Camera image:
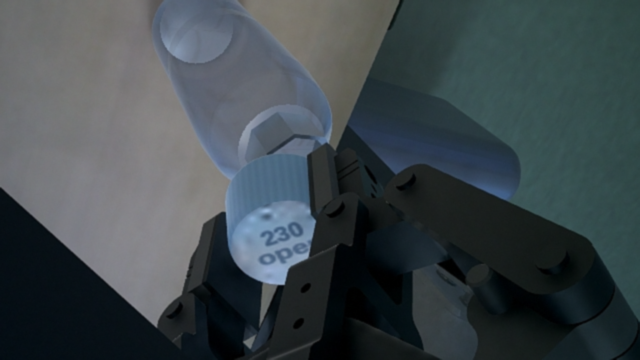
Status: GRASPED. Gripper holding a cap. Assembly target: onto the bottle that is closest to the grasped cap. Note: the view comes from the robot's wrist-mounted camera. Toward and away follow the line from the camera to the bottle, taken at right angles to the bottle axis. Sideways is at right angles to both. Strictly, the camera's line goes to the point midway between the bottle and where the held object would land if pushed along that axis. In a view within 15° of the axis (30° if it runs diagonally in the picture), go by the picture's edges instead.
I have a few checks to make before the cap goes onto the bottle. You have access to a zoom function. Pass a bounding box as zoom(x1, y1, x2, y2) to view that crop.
zoom(110, 60, 350, 300)
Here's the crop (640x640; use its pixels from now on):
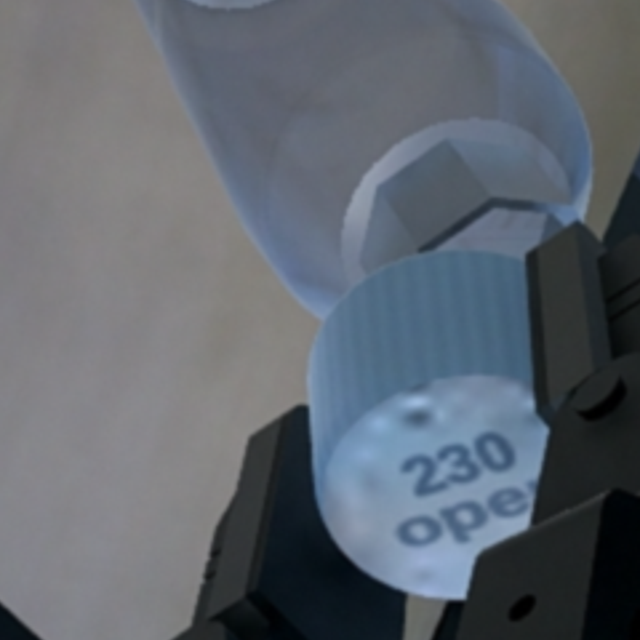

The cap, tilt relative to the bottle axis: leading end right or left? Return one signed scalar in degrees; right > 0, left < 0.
15

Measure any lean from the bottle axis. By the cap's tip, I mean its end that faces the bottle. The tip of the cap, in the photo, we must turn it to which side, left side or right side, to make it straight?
left

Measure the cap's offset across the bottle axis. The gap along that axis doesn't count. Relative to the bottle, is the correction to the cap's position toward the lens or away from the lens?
Away from the lens

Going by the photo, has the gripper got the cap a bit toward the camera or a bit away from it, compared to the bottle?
A bit toward the camera, 7 mm.

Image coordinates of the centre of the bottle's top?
(506, 296)

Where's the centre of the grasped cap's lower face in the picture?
(455, 366)

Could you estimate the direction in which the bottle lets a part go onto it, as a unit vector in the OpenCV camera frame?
[-0.36, -0.48, 0.80]

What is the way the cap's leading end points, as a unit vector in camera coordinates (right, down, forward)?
[-0.12, -0.58, 0.81]

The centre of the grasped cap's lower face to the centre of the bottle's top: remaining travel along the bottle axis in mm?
16 mm

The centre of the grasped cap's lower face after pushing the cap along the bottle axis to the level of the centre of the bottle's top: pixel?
(415, 302)

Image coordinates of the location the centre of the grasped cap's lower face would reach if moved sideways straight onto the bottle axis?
(551, 358)
